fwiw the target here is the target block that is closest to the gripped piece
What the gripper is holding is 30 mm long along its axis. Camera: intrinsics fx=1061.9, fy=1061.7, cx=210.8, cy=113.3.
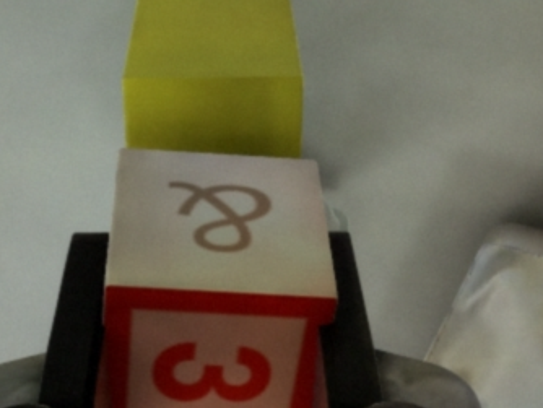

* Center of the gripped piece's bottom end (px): (210, 227)
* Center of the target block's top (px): (213, 156)
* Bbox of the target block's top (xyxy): [120, 75, 304, 231]
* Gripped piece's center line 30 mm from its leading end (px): (212, 373)
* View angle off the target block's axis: 30°
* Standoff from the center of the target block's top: 9.2 mm
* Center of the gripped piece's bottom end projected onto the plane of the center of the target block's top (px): (210, 197)
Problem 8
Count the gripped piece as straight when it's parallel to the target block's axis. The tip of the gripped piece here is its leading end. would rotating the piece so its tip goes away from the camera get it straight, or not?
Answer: yes
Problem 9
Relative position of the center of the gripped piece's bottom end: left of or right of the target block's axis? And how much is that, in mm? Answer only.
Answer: Left, 0.5 mm
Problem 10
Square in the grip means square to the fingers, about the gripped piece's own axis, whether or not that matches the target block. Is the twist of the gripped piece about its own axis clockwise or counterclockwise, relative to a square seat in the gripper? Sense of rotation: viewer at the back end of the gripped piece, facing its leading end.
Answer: Clockwise
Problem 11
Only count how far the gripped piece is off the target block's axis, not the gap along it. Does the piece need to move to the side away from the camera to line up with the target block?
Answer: No
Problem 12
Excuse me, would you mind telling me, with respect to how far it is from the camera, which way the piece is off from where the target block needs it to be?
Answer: Too far from the camera
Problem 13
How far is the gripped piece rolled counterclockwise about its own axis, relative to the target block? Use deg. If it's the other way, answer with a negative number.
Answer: -6
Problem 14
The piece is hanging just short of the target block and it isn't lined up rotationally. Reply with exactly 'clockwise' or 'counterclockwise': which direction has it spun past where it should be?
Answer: clockwise
